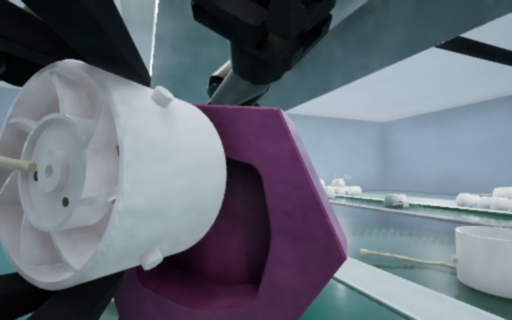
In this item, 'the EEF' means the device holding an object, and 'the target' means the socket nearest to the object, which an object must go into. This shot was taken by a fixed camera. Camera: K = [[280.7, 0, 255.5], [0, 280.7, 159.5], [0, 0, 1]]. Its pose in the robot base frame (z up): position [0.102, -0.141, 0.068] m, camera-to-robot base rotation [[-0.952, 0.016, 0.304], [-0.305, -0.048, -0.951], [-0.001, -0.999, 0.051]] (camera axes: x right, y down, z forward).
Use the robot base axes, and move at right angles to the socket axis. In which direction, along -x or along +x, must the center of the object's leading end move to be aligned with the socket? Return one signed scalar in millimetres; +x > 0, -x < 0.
-9.0

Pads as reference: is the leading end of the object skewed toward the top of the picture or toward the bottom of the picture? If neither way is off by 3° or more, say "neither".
neither

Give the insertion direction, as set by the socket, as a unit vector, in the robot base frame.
[0.00, -1.00, 0.00]

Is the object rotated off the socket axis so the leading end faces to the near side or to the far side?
Near side

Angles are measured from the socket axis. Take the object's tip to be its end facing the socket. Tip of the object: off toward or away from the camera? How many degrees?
Toward, 8°

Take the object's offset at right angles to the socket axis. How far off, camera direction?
5.7 mm too far from the camera.

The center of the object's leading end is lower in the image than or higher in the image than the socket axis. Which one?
Higher

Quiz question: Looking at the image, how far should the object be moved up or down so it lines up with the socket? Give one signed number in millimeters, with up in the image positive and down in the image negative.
-19.2 mm

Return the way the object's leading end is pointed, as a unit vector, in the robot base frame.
[-0.15, -0.99, -0.03]

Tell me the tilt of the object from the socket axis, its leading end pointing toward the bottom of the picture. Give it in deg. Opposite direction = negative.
3
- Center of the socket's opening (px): (195, 229)
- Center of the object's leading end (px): (161, 175)
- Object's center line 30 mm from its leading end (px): (63, 171)
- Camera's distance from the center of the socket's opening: 9.9 cm
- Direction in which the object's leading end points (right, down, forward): [0.44, 0.08, 0.89]
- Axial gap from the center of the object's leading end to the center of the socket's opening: 6.4 mm
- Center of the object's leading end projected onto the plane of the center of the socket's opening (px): (172, 175)
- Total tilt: 9°
